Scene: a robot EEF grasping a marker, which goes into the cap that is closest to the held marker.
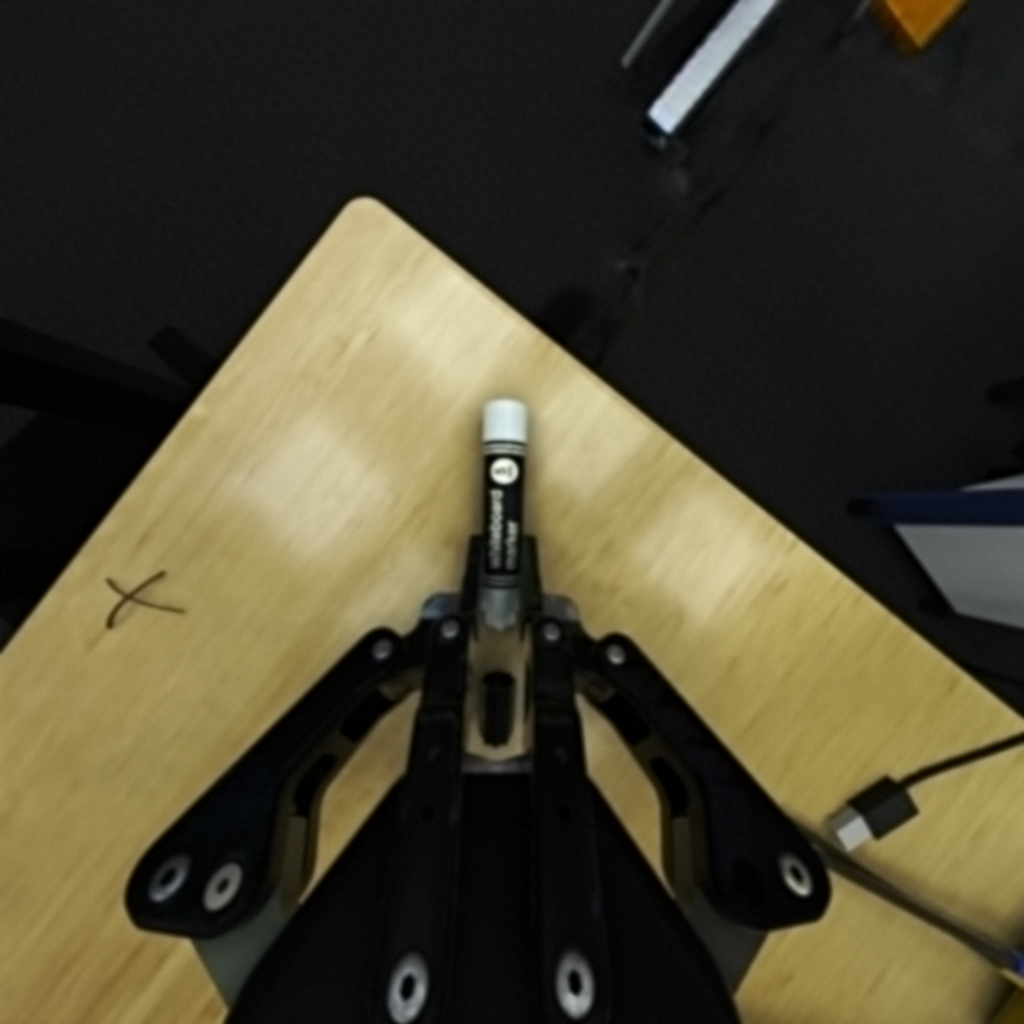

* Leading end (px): (499, 630)
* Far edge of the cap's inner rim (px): (498, 671)
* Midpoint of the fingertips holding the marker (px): (502, 548)
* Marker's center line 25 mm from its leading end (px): (501, 575)
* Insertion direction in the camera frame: [-0.04, 1.00, 0.02]
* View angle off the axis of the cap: 59°
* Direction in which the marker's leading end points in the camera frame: [-0.03, 1.00, 0.03]
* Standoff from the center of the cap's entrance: 23.2 mm
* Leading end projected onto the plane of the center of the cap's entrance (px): (497, 681)
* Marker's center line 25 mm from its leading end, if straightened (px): (502, 574)
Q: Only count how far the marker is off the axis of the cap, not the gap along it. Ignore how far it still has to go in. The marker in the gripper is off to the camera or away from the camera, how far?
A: To the camera, 1.5 mm.
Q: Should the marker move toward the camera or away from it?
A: away
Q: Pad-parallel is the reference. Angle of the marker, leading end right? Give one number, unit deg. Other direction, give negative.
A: 1
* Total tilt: 1°
